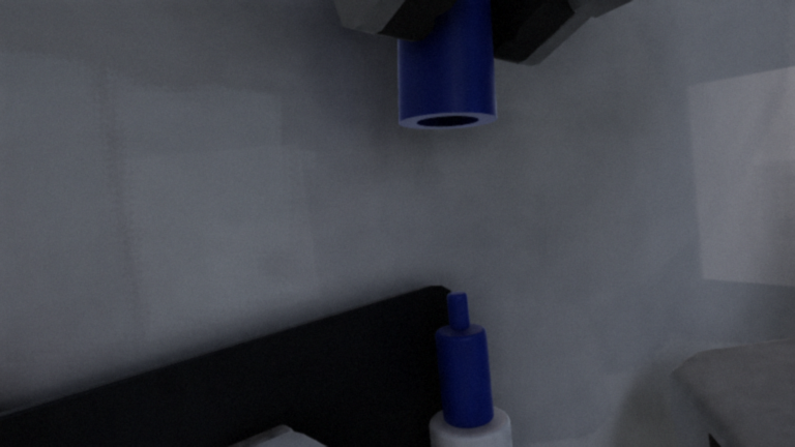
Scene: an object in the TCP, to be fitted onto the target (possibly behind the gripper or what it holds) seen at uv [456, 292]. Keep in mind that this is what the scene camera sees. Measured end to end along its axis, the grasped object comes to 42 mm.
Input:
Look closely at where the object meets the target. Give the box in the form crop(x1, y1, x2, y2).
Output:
crop(280, 0, 690, 410)
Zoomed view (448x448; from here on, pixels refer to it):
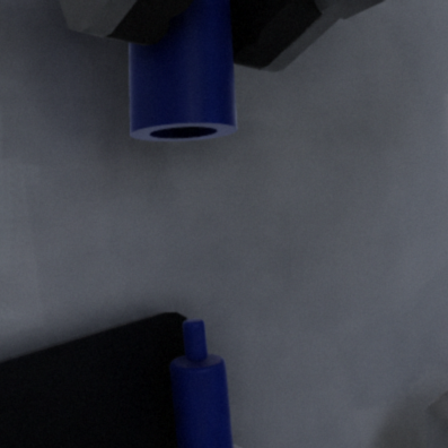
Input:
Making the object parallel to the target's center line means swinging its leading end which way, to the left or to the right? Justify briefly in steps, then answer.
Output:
Leading end at [183, 132]
20 mm back along its center line: [179, 19]
If it were straight, that would be at [169, 17]
The difference has a component of 9.2 px to the right
At about 5.74 px/mm, that's 9.2 / 5.74 = 1.6 mm
Its top leans asin(1.6 / 20) = 5° that way, so its leading end points to the left
=> right
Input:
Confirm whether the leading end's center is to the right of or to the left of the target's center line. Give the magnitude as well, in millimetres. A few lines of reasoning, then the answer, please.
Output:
Leading end at [183, 132], target at [193, 320]
Gap along the axis ≈ 35.4 mm
Pushed straight on, it lands at [206, 328]
Its miss has a component of 12.0 px to the right
Scale that way ≈ 5.33 px/mm
Offset = 12.0 / 5.33 = 2.3 mm
=> 2.3 mm right
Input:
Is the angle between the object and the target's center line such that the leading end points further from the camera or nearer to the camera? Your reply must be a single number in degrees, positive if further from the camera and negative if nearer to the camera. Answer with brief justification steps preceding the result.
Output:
Leading end at [183, 132]
20 mm back along its center line: [179, 19]
If it were straight, that would be at [169, 17]
The difference has a component of 2.7 px further from the camera
At about 1.35 px/mm, that's 2.7 / 1.35 = 2.0 mm
Its top leans asin(2.0 / 20) = 6° that way, so its leading end points nearer to the camera
=> -6
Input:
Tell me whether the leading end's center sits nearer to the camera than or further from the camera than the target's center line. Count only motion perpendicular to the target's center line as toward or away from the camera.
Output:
nearer
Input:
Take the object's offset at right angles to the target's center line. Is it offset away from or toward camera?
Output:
Toward
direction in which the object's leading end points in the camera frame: [0.04, 1.00, 0.00]
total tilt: 7 deg
